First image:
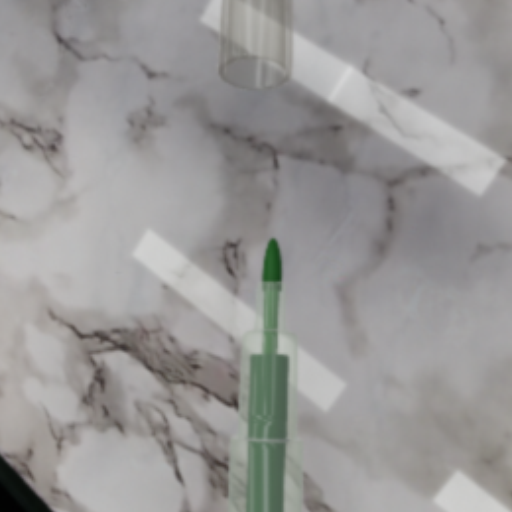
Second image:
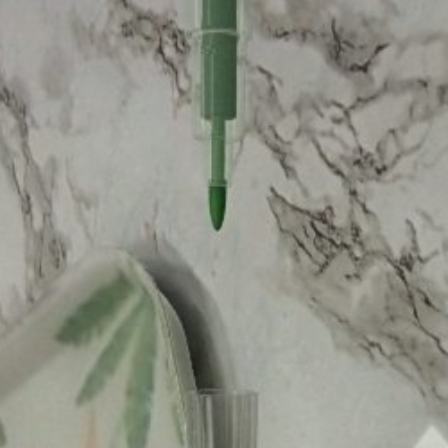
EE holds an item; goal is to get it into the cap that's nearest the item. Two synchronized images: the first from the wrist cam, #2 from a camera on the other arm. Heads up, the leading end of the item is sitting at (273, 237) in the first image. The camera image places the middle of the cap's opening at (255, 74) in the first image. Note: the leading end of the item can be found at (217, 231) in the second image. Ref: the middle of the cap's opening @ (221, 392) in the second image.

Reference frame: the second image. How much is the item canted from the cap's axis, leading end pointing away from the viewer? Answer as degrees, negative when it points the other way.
0.2
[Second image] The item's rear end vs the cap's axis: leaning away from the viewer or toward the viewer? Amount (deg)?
0.2° toward
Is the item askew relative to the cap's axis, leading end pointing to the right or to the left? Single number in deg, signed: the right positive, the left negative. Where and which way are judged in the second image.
-0.7
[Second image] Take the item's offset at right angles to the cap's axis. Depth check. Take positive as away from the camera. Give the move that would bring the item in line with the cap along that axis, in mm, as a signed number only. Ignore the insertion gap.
-3.1
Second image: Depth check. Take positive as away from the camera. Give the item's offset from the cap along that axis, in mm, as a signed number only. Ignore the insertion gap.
+3.1
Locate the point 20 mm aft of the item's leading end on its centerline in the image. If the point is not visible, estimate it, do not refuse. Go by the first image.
(268, 385)
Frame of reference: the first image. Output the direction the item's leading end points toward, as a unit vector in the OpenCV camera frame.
[0.03, -0.99, 0.10]
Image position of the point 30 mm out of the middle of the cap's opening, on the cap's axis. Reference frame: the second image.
(221, 180)
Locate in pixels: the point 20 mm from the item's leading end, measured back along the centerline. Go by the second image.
(218, 88)
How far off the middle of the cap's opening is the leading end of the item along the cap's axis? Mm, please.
23.2 mm
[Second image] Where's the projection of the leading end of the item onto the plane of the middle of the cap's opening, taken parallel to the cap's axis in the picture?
(217, 391)
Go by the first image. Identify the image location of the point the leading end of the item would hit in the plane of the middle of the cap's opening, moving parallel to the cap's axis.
(277, 75)
